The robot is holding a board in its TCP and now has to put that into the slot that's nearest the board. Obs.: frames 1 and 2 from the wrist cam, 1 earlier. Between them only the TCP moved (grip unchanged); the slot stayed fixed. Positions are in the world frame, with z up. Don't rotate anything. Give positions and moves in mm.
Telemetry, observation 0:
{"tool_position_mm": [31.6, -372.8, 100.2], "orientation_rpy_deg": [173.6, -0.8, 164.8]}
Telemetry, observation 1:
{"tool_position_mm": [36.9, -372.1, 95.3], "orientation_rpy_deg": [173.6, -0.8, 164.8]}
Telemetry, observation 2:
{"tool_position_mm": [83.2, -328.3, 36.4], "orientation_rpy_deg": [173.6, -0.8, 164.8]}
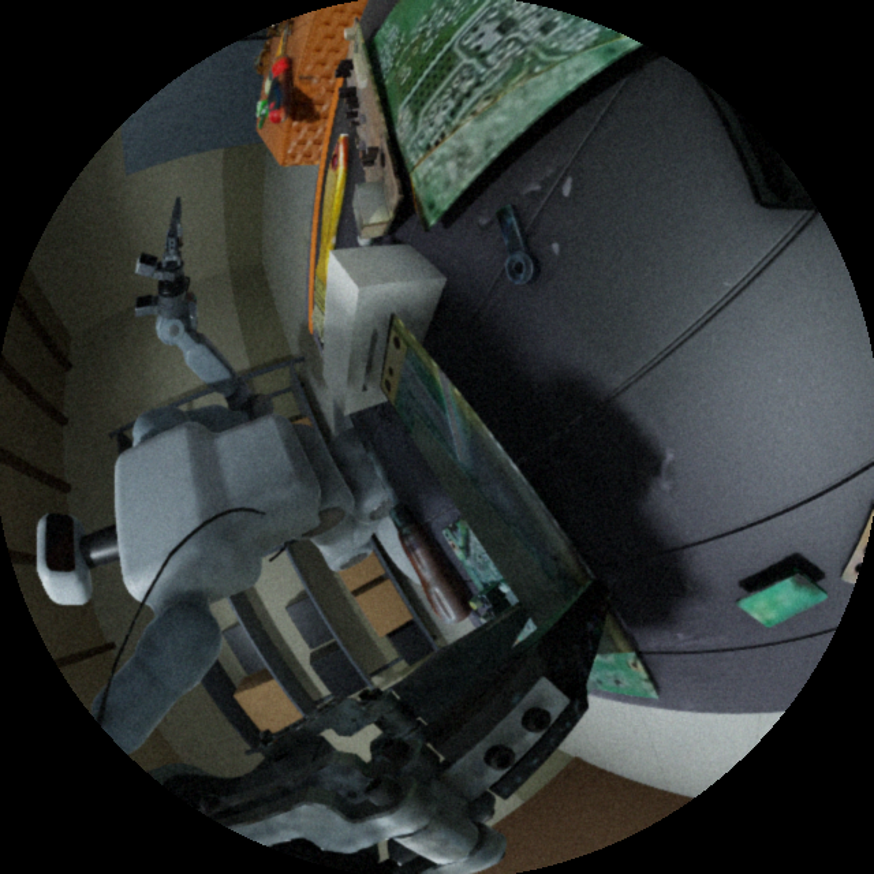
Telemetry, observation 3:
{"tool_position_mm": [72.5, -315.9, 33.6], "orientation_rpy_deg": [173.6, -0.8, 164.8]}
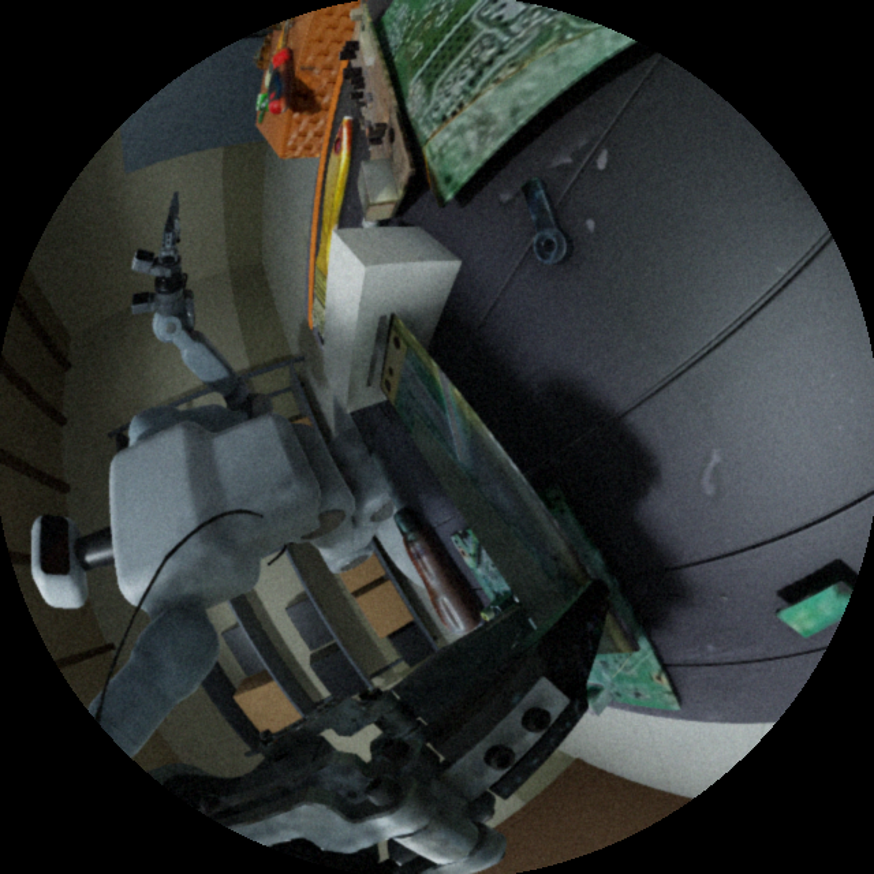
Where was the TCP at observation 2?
[83.2, -328.3, 36.4]
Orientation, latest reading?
[173.6, -0.8, 164.8]
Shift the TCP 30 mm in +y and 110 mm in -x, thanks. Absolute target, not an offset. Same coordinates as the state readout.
[-37.5, -285.9, 33.6]
